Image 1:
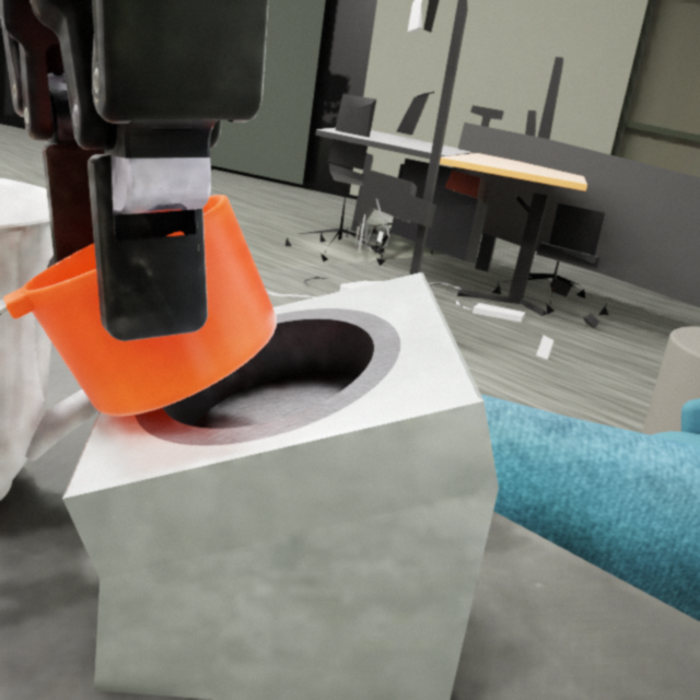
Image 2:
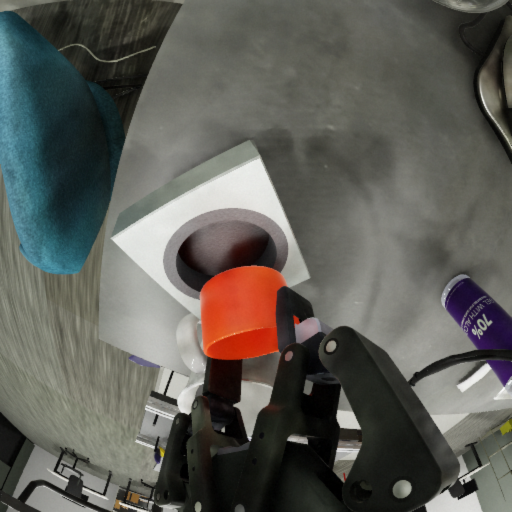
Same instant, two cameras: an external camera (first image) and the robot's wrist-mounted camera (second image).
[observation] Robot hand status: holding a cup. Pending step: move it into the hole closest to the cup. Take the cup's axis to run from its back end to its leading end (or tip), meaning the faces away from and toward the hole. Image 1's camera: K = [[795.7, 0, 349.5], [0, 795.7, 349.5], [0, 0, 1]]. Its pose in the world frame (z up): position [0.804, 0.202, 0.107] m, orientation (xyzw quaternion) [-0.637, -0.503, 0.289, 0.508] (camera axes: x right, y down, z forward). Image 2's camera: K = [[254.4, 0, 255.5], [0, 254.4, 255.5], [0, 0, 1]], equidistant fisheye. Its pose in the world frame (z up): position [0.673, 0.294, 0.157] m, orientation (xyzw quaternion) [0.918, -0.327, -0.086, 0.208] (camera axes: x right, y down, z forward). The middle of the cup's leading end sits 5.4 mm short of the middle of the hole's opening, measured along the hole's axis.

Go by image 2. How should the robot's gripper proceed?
Tilt the cup's back end 10° to the near side, pivoting on its leading end. Move the cup 5.3 mm left and 18.2 mm to the near side. Then guide it straight in.
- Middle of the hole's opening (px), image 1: [267, 367]
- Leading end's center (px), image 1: [190, 365]
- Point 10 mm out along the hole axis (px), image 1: [257, 333]
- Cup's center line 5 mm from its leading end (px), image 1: [181, 348]
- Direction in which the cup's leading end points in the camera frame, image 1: [0.38, 0.86, 0.34]
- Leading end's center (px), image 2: [242, 288]
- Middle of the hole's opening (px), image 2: [227, 262]
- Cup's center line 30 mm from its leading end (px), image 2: [252, 336]
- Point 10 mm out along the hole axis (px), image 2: [229, 276]
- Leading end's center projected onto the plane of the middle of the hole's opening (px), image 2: [240, 281]
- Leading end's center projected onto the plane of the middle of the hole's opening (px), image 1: [196, 383]
